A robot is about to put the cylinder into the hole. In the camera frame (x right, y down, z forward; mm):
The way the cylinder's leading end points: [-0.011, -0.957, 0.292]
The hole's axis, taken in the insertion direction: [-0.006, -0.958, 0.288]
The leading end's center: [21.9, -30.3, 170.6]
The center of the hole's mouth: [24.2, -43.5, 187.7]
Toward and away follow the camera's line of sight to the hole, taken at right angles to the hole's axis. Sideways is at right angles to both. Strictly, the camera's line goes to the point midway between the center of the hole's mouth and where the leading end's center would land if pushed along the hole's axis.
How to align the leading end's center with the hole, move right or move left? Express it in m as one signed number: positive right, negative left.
0.0006
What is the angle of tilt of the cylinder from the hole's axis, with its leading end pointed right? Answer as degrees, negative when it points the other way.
0
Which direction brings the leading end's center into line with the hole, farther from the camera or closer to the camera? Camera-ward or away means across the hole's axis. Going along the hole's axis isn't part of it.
Farther
